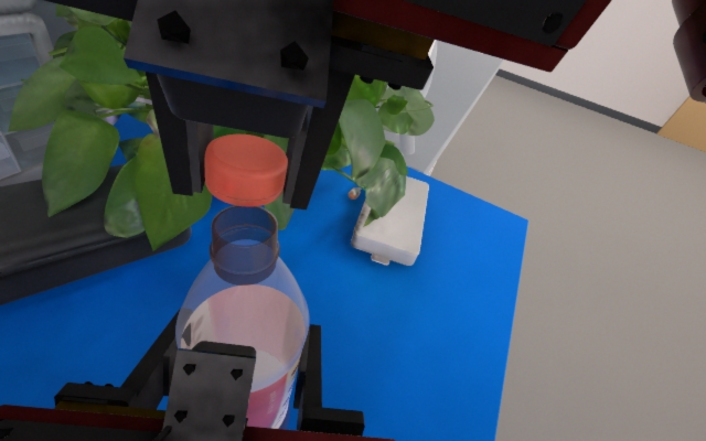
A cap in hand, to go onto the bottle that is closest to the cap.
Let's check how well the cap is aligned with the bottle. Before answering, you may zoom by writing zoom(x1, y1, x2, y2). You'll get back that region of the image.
zoom(180, 130, 330, 280)
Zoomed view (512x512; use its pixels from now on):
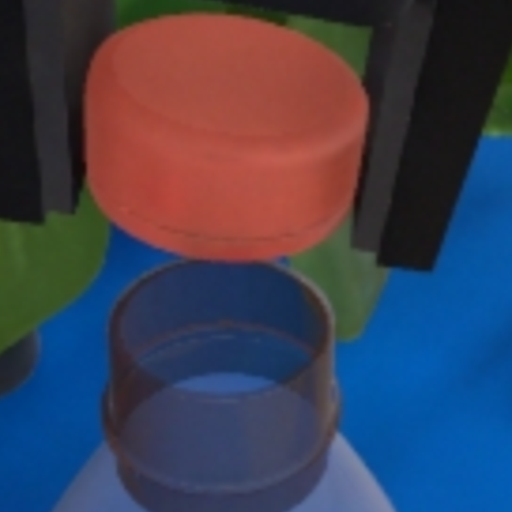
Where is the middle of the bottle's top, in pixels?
(224, 322)
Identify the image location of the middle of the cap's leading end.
(224, 184)
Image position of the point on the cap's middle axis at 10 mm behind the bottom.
(230, 111)
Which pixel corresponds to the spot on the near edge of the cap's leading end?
(224, 264)
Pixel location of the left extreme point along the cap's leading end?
(86, 173)
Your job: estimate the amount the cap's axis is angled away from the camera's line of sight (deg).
55 degrees
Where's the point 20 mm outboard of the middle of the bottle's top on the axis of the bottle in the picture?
(224, 185)
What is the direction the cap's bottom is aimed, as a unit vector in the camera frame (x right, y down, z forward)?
[-0.26, 0.75, 0.61]
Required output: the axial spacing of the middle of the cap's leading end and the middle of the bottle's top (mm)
11.3 mm
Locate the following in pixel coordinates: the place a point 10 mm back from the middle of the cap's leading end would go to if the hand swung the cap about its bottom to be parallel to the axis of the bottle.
(224, 112)
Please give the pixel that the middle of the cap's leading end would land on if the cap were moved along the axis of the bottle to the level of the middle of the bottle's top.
(224, 257)
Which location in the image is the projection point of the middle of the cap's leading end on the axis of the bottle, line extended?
(224, 248)
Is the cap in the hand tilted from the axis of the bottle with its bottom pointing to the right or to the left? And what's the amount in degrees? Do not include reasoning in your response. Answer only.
Left, 4 degrees
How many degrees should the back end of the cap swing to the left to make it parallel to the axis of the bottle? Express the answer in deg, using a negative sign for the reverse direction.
4
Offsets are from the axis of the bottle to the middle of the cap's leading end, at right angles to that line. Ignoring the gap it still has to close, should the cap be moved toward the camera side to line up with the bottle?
Yes
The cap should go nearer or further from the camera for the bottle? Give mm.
Nearer, 11.6 mm.
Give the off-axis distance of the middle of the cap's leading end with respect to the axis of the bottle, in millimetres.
11.6 mm
